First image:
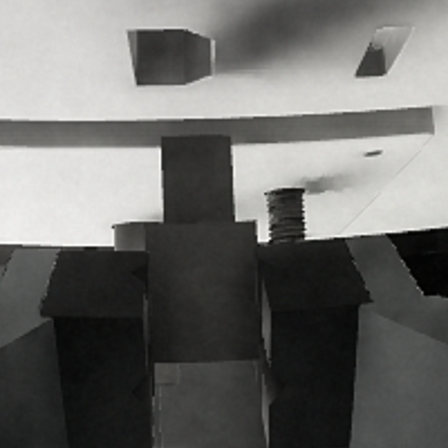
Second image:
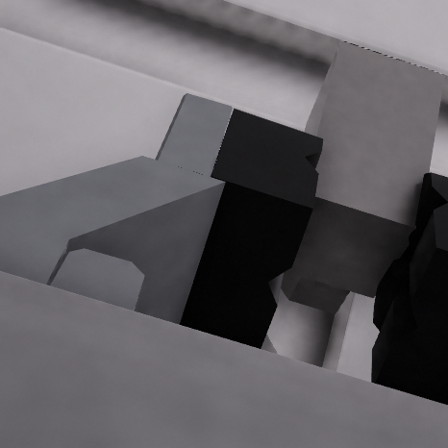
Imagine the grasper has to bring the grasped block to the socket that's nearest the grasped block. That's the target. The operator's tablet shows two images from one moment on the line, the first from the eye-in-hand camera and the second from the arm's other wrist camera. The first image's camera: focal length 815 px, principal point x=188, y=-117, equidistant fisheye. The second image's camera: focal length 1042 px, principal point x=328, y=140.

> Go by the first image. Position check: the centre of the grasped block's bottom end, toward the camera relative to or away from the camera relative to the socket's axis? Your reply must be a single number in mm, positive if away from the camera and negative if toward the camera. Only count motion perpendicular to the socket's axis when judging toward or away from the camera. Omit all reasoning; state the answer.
3.4
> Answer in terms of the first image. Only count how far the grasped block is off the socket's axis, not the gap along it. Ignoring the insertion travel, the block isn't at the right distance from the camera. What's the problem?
It's too far from the camera.
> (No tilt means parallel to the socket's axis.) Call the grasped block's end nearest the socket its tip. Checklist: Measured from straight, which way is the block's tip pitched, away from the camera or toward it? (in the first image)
The tip is pitched 10° toward the camera.
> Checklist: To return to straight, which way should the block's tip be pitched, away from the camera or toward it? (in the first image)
The tip should be pitched 10° away from the camera.
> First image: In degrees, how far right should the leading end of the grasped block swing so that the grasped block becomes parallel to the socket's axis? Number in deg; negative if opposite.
1
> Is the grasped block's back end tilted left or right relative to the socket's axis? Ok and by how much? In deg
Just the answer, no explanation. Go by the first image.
Right, 1°
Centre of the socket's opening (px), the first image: x=171, y=60
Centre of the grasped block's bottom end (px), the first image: x=195, y=143
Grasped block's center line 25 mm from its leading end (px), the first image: x=203, y=342
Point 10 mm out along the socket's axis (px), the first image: x=173, y=137
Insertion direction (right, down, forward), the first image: [-0.03, -0.83, 0.56]
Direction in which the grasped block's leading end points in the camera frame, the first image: [-0.03, -0.91, 0.42]
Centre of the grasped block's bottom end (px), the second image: x=317, y=247
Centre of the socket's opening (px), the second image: x=314, y=301
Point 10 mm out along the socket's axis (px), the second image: x=332, y=278
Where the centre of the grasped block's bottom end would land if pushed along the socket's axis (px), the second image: x=301, y=271
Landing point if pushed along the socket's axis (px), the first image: x=193, y=70
